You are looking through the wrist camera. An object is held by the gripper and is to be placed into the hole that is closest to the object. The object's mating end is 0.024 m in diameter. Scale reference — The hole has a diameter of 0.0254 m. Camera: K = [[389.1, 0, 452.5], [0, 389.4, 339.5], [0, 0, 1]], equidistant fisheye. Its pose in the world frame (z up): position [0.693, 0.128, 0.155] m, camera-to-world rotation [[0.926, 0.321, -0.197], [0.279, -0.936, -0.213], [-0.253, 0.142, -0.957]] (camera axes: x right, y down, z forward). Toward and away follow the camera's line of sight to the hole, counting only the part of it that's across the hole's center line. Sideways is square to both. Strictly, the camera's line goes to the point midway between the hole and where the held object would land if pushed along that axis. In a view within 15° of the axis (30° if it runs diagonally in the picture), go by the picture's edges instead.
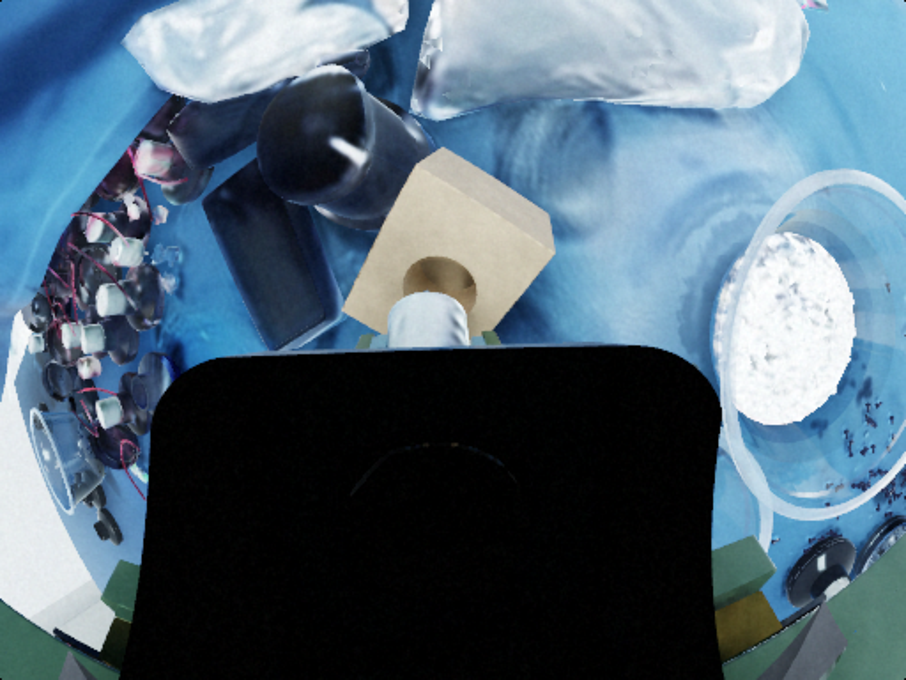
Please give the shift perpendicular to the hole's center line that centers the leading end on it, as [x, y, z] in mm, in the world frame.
[3.9, 0.7, -0.5]
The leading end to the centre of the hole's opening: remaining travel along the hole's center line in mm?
1.5 mm
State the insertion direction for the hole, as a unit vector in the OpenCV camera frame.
[0.17, -0.58, 0.80]
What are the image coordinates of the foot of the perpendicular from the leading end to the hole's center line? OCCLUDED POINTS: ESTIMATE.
(438, 293)
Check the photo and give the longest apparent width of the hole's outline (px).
76 px
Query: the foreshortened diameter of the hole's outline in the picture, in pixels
65 px
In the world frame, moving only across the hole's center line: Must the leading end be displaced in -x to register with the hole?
no
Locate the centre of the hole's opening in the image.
(439, 291)
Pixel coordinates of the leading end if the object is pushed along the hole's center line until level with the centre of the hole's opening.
(427, 289)
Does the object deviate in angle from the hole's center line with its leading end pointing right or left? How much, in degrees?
left, 17°
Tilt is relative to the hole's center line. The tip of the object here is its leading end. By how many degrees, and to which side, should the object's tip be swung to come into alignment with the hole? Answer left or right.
17 degrees, right
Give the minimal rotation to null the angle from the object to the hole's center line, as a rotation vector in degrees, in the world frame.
[-10, -15, -5]
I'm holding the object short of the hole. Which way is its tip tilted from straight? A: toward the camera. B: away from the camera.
A
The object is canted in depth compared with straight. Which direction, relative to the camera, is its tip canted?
Toward the camera
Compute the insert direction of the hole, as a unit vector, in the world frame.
[-0.19, 0.42, -0.89]
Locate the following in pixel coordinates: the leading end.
(426, 291)
